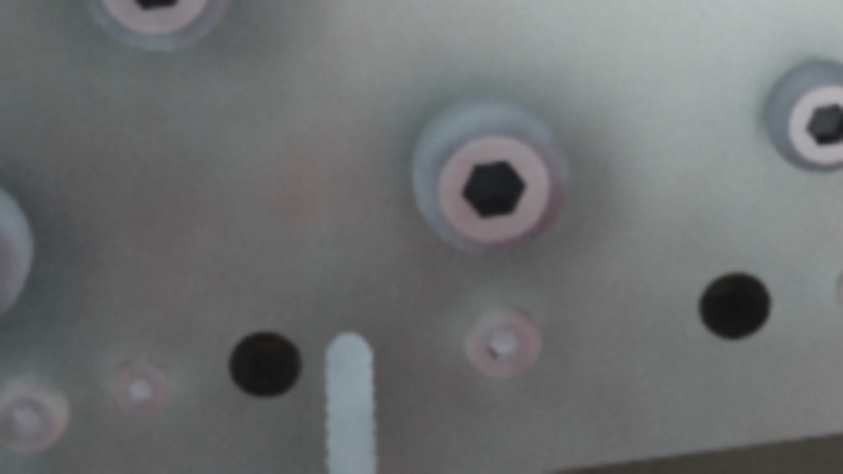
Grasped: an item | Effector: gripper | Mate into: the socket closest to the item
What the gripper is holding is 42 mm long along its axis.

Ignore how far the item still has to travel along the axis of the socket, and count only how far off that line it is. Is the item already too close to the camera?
Yes
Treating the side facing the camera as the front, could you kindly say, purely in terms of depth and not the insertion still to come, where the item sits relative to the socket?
In front of it
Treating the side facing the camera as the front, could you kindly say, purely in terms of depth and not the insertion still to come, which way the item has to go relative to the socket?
Toward the back
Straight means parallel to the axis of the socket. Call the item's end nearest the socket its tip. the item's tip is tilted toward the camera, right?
yes
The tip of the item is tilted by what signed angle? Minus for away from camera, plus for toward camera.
+11°
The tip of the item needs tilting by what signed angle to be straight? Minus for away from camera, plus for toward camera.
-11°
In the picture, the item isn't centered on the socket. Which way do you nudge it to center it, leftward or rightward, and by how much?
Leftward, 6 mm
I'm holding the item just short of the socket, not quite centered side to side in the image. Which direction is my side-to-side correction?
Leftward.
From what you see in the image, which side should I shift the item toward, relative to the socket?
The left
